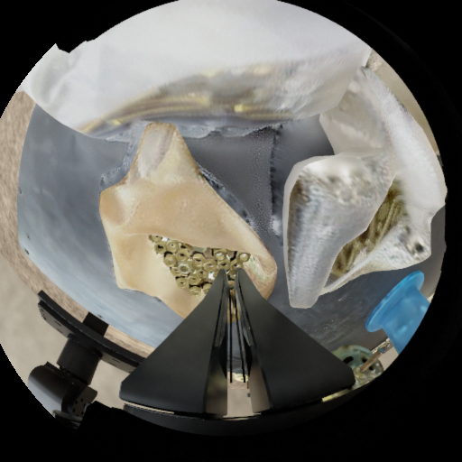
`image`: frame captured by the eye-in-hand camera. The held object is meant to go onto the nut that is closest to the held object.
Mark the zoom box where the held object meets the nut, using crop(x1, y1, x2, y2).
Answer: crop(170, 230, 290, 350)
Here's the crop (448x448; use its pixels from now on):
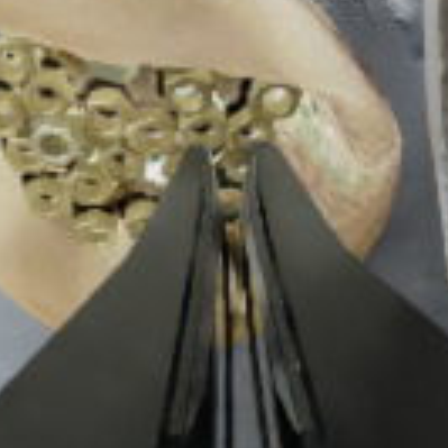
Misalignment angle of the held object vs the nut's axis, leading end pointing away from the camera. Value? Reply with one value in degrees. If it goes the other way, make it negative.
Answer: 10
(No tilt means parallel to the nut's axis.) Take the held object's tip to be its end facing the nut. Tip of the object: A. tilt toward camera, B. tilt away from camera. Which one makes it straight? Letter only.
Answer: A
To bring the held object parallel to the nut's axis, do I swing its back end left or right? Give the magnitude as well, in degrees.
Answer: 1 degree right
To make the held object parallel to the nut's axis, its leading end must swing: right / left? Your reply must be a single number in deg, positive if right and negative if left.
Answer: -1
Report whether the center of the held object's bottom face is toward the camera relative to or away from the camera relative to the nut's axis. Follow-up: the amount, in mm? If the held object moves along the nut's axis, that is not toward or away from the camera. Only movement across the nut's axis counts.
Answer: 6.2 mm toward
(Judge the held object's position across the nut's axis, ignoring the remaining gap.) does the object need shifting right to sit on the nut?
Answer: no
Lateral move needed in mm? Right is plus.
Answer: -18.0 mm
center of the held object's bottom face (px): (228, 189)
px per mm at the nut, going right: 5.6
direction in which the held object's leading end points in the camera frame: [-0.03, -0.28, 0.96]
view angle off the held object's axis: 32 degrees
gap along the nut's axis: 10.9 mm
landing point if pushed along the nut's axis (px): (226, 146)
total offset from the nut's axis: 19.1 mm
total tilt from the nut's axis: 10 degrees
